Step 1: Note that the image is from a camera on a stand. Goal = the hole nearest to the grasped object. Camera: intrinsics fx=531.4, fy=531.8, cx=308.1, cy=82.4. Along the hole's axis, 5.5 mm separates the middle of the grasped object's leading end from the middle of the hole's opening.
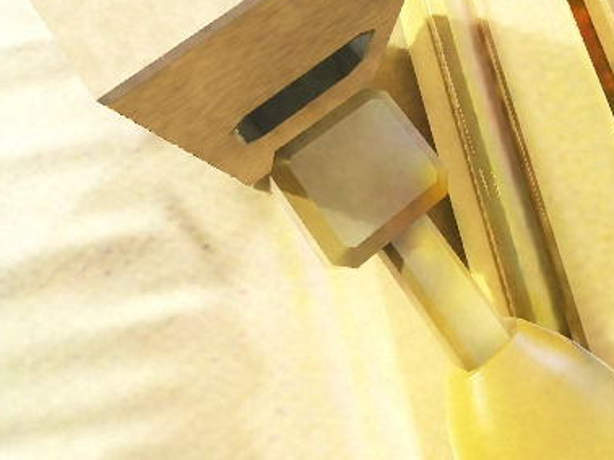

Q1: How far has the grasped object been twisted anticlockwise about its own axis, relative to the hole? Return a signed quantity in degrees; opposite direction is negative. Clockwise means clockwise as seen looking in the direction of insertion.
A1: -7
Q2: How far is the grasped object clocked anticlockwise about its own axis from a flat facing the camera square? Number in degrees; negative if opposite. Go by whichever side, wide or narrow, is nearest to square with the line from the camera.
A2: -13
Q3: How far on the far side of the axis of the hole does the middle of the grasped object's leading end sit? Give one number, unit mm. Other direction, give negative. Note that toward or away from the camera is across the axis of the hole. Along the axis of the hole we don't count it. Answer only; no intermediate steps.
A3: 8.6
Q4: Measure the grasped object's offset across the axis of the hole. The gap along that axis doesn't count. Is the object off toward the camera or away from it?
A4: away
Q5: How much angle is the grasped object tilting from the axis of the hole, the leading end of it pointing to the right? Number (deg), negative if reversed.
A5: -1
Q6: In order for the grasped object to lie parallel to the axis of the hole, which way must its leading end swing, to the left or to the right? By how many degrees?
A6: 1 deg right
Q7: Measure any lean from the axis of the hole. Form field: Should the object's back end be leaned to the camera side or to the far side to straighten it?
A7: The back end should be leaned 2° to the far side.
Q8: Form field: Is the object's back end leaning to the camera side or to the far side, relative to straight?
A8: The back end leans 2° to the camera side.
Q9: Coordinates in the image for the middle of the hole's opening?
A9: [304, 92]
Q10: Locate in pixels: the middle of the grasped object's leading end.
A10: [317, 129]
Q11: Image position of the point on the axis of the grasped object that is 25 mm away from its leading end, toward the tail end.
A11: [403, 240]
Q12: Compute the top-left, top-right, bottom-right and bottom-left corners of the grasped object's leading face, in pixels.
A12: [267, 154], [371, 80], [357, 109], [268, 174]
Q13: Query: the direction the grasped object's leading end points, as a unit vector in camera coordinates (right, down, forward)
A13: [-0.60, -0.76, 0.25]
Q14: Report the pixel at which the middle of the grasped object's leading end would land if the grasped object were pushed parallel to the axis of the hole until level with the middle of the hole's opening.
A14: [300, 106]
